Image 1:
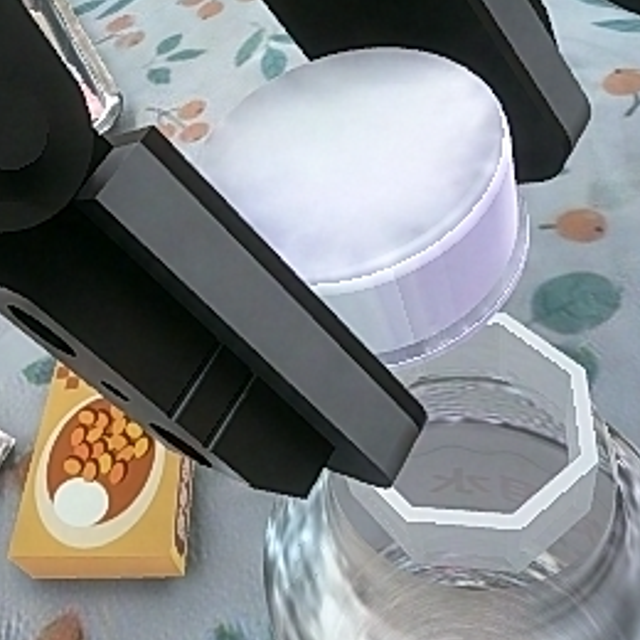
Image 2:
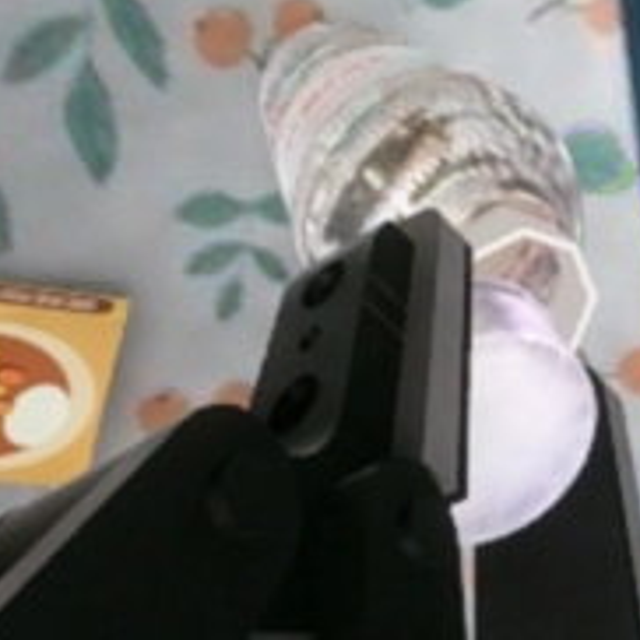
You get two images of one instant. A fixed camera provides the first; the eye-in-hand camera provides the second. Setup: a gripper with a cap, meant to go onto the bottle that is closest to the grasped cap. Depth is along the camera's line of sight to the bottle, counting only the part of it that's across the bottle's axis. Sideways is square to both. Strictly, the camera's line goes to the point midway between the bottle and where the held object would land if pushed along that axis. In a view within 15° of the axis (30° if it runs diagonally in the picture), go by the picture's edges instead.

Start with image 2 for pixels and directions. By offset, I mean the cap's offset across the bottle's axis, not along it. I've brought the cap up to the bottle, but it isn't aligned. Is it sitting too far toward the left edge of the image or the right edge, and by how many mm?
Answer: The left edge, 13.9 mm
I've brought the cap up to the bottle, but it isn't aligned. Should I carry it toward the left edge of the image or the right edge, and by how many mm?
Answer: The right edge, 13.9 mm
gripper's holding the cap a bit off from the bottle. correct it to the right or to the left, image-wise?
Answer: to the right
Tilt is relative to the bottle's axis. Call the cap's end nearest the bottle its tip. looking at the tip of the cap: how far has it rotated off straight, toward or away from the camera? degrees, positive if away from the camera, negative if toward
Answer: -6°
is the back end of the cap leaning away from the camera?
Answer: yes
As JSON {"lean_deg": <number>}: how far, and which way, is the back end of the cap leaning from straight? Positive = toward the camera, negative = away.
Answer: {"lean_deg": -6}
